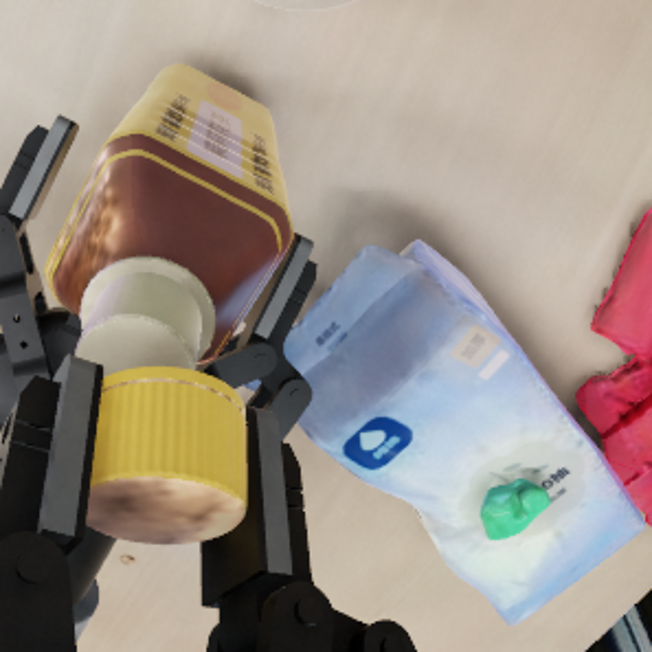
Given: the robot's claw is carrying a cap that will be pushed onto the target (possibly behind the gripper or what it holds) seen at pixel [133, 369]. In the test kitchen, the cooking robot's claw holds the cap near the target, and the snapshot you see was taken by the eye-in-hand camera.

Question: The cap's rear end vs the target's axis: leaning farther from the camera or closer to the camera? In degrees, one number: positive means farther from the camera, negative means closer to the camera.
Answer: 21

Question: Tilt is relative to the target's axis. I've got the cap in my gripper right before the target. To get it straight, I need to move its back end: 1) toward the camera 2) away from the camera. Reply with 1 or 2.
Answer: 1

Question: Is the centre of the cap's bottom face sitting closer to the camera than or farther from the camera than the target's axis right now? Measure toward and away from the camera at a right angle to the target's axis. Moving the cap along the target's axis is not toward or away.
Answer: Farther

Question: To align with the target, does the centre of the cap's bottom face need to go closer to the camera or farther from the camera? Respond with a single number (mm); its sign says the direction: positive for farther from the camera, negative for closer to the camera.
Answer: -2

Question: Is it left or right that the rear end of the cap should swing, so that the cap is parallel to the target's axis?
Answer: Left

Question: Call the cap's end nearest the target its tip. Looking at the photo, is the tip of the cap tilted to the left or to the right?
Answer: To the left.

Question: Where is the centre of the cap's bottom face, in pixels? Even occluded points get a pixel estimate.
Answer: [163, 412]

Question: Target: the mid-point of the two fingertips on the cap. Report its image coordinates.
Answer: [155, 433]

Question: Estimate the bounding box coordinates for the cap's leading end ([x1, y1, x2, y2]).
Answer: [81, 365, 245, 451]

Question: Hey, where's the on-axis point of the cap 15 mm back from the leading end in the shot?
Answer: [159, 480]

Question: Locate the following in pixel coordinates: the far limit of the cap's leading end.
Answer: [149, 450]

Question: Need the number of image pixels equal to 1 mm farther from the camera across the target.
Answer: 4.0

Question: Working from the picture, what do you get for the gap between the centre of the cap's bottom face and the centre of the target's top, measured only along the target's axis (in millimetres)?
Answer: 10

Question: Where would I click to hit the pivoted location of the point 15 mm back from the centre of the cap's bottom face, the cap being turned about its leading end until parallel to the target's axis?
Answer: [154, 461]

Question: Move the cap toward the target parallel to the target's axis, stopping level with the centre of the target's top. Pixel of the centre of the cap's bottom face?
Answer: [168, 384]
